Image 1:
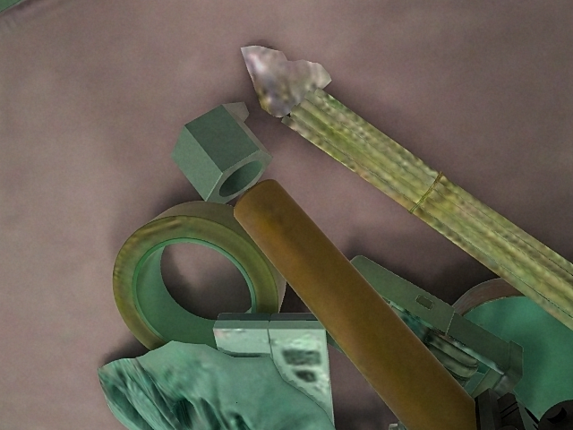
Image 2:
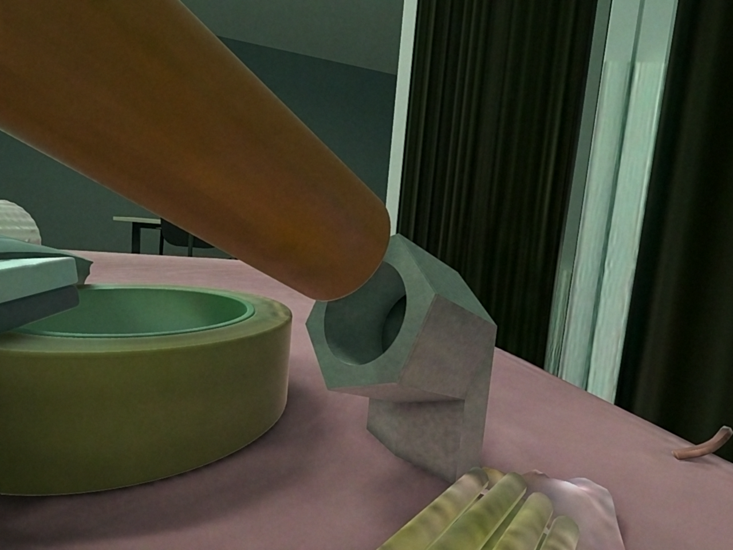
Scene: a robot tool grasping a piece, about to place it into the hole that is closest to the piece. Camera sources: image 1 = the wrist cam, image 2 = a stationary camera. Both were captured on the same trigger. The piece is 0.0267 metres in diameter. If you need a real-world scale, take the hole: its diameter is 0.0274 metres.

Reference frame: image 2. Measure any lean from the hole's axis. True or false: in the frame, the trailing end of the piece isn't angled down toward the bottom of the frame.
True

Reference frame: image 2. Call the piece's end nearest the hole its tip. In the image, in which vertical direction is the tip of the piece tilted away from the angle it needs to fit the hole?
Down

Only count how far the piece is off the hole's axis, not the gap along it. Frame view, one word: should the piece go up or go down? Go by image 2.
down

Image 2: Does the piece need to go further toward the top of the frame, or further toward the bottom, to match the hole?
Further toward the bottom

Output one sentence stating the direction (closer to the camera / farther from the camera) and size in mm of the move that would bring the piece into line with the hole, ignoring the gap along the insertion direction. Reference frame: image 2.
Move it 2.1 mm farther from the camera.

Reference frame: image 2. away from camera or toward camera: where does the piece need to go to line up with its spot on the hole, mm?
away from camera, 2.1 mm

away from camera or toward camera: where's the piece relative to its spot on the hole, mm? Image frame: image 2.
toward camera, 2.1 mm

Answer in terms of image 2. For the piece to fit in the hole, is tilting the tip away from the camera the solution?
No

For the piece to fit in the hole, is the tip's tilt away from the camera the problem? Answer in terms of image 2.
Yes

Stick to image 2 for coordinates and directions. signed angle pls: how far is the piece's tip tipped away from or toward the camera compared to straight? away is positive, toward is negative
+3°
